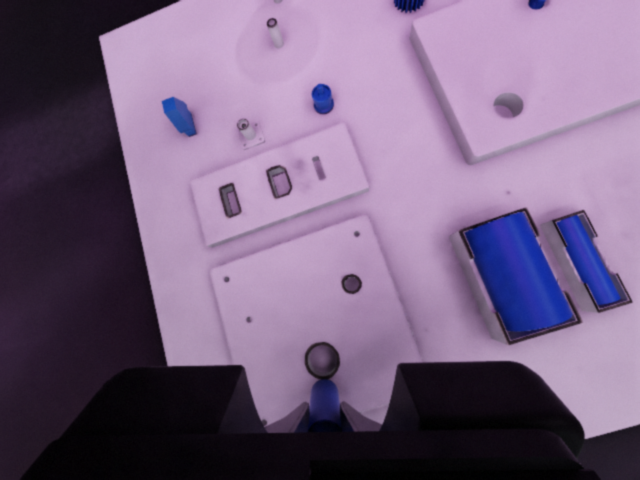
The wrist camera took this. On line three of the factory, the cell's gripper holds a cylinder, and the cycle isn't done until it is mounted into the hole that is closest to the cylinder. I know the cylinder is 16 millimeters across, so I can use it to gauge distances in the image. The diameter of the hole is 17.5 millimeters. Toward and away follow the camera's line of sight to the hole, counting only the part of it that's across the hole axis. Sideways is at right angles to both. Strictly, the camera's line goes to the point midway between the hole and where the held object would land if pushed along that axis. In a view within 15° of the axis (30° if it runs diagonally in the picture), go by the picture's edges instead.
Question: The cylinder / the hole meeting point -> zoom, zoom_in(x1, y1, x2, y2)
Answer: zoom_in(270, 310, 440, 480)
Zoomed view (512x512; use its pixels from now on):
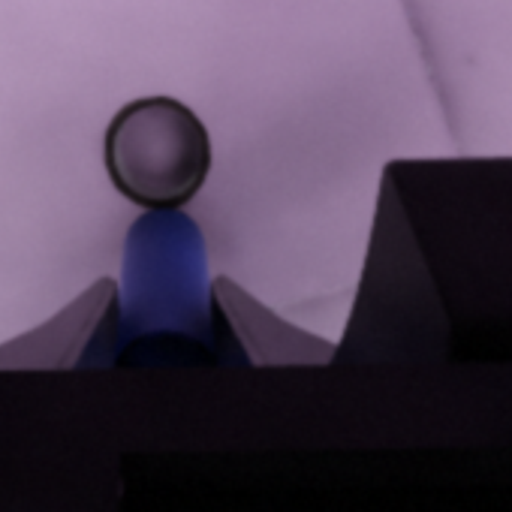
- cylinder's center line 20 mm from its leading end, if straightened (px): (149, 290)
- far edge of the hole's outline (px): (138, 194)
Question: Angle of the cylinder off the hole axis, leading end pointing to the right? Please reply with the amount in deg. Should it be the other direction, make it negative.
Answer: -8
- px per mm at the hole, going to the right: 5.1
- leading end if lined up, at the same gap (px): (154, 158)
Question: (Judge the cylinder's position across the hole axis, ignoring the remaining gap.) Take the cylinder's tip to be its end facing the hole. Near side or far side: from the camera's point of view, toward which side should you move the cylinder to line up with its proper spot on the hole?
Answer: Near side
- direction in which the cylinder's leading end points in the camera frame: [0.01, 0.10, 0.99]
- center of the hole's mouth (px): (157, 152)
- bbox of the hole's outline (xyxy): [113, 107, 200, 199]
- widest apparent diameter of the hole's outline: 94 px
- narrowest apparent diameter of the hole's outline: 87 px
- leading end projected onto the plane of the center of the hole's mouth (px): (167, 241)
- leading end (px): (164, 250)
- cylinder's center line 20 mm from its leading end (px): (165, 297)
